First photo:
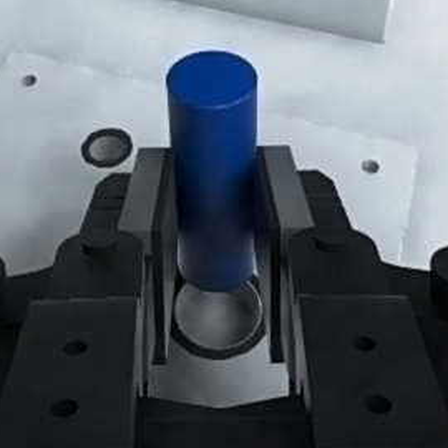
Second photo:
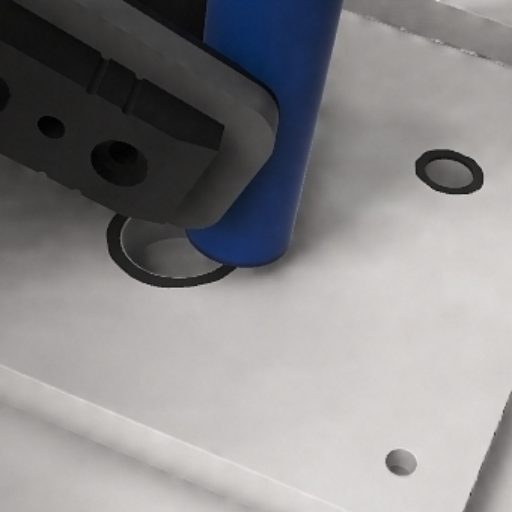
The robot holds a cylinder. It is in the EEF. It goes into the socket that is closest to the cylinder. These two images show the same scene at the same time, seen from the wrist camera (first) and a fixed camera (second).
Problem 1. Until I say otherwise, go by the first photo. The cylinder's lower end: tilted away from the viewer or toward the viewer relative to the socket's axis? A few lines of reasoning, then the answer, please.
Lower end at (216, 261)
30 mm back along its center line: (213, 156)
If it were straight, that would be at (216, 168)
The difference has a component of 12.3 px away from the viewer
At about 4.23 px/mm, that's 12.3 / 4.23 = 2.9 mm
Its upper end leans asin(2.9 / 30) = 6° that way, so its lower end points toward the viewer
=> toward

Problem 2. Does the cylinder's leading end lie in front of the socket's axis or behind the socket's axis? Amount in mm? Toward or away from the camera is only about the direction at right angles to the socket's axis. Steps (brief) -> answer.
The first photo: lower end at (216, 261), socket at (217, 307)
The second photo: lower end at (238, 232), socket at (179, 237)
Let g be the gap along the axis, d the offset away from the first photo's camera, and s the offset to the right in the first photo
s ≈ -0.2 mm
In the first photo it looks 9.0 mm out along the axis: 0.5 g + 0.86 d = 9.0
In the second photo it looks 0.6 mm out along the axis: 0.73 g - 0.16 d - 0.66 s = 0.6
Solving: g = 2.6 mm, d = 9.0 mm
=> behind, 9.0 mm

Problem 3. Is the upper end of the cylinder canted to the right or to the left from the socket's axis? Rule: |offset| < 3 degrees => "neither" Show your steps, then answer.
Lower end at (216, 261)
30 mm back along its center line: (213, 156)
If it were straight, that would be at (216, 168)
The difference has a component of 3.0 px to the left
At about 5.39 px/mm, that's 3.0 / 5.39 = 0.6 mm
Its upper end leans asin(0.6 / 30) = 1° that way, so its lower end points to the right
=> neither
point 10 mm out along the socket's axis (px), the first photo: (217, 280)
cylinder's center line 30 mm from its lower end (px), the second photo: (266, 59)
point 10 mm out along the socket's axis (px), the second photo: (177, 186)
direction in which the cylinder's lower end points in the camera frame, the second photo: [-0.25, 0.63, 0.73]
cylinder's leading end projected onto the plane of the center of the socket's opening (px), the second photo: (237, 245)
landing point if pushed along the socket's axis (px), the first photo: (216, 268)

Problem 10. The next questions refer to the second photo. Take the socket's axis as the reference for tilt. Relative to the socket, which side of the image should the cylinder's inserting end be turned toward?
Right

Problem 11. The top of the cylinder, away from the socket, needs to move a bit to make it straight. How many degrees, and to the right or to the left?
6° to the left
